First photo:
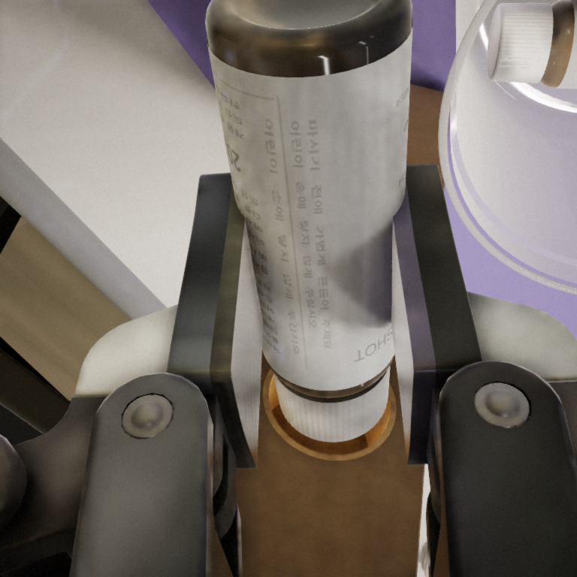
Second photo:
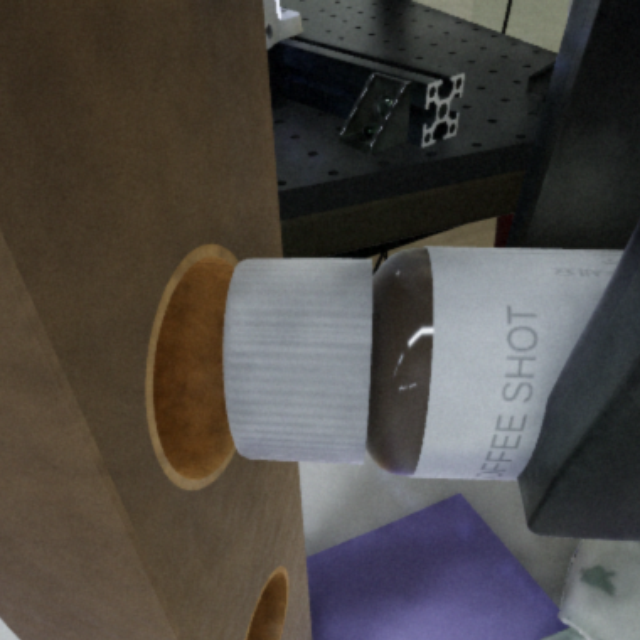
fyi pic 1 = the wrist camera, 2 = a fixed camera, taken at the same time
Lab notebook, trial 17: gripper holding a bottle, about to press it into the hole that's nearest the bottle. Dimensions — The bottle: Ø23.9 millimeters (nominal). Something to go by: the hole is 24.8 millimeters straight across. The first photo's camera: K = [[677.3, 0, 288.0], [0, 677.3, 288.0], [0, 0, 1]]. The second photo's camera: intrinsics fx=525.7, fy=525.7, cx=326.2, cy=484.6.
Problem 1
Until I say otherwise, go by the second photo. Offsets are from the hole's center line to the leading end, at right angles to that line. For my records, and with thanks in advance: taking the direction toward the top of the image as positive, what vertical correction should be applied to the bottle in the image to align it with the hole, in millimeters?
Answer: -2 mm

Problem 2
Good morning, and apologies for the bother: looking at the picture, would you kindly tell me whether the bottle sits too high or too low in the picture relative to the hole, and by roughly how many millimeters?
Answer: Too high, by 2 mm

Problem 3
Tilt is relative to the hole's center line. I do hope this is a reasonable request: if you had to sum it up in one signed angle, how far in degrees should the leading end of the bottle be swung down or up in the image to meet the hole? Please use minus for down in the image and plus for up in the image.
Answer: +7.1°

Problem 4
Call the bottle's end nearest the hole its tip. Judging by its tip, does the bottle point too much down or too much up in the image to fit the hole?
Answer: down

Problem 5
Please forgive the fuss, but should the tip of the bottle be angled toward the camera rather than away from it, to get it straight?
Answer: No

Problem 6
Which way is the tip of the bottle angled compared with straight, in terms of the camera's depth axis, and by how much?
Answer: Toward the camera, 11.5°

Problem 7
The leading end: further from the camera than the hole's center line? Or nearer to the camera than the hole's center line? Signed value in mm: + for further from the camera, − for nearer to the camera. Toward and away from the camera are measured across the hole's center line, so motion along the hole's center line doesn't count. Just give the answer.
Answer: -2

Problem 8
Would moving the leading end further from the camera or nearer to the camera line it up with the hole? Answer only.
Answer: Further
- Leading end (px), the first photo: x=333, y=397
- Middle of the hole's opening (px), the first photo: x=330, y=398
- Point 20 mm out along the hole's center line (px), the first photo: x=350, y=339
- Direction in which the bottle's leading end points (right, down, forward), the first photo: [0.09, 0.70, 0.71]
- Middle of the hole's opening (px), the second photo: x=212, y=373
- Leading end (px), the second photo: x=242, y=362
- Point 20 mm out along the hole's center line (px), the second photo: x=384, y=400
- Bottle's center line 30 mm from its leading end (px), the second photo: x=519, y=369
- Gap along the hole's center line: 4 mm
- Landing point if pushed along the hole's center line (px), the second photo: x=208, y=357
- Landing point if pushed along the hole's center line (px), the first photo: x=329, y=407
